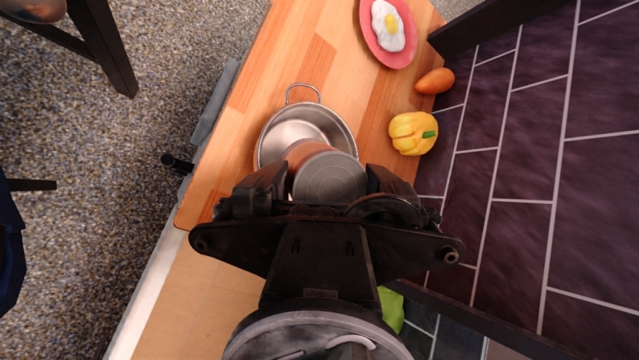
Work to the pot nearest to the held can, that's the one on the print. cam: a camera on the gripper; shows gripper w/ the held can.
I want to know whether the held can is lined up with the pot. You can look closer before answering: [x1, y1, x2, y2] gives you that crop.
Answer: [170, 30, 390, 250]
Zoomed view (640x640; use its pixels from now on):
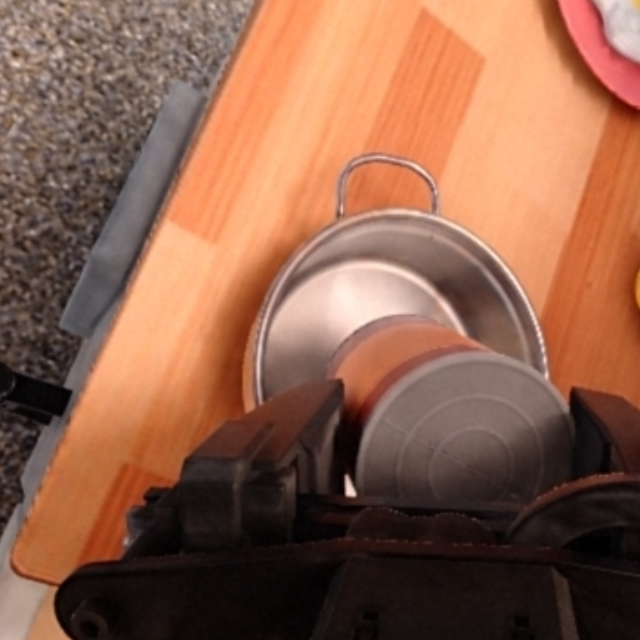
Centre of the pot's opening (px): (420, 377)
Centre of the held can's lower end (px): (402, 396)
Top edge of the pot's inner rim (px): (394, 216)
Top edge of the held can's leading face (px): (392, 314)
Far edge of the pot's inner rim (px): (543, 358)
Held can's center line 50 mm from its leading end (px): (454, 452)
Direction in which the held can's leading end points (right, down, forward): [-0.26, -0.28, 0.92]
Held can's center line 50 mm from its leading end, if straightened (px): (515, 380)
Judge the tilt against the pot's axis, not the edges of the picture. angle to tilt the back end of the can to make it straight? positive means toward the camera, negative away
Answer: -18°
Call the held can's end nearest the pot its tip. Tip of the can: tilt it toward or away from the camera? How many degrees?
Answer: Toward, 18°
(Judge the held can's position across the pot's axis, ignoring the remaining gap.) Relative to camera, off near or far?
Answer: Near
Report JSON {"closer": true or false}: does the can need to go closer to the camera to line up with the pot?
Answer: {"closer": false}
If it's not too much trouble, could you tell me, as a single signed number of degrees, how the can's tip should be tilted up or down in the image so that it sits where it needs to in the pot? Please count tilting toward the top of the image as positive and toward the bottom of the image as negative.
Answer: -14°
